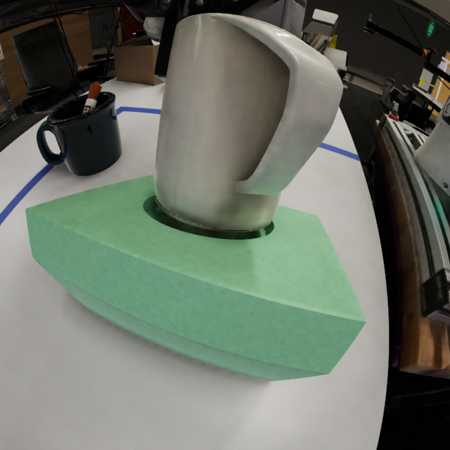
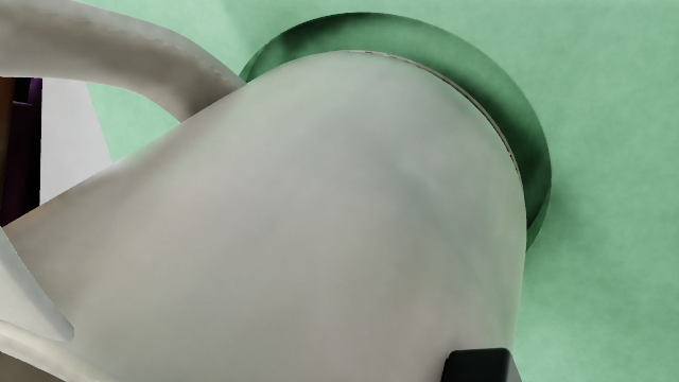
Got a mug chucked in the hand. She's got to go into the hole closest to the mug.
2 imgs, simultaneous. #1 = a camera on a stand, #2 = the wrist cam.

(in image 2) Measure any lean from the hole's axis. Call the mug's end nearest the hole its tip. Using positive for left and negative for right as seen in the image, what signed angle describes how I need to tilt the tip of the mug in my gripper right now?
4°

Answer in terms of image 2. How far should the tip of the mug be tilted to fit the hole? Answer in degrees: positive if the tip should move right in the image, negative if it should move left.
-4°

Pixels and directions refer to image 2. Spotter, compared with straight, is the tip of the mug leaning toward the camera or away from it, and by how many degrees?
Away from the camera, 5°

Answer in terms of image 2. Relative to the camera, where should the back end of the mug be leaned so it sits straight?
Away from the camera

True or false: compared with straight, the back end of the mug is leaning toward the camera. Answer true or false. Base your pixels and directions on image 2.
true

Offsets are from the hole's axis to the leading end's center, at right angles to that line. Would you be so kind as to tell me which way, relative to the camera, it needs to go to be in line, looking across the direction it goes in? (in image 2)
Toward the camera
